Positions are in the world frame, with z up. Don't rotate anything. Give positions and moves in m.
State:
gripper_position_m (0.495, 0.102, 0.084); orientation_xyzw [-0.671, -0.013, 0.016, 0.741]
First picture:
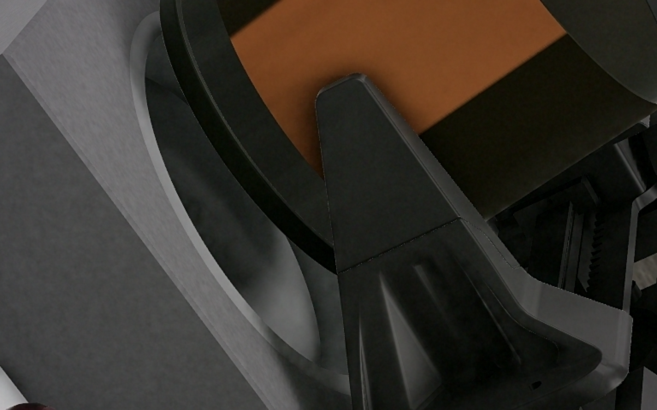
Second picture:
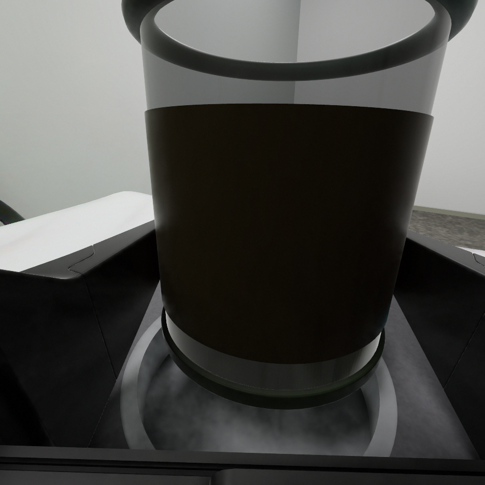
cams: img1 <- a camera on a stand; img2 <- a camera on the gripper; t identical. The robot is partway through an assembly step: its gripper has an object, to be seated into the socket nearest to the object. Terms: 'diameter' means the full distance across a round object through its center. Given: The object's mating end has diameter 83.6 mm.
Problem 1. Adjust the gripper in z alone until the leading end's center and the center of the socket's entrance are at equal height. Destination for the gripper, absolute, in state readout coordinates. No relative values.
(0.495, 0.102, 0.073)

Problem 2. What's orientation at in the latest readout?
[-0.671, -0.013, 0.016, 0.741]
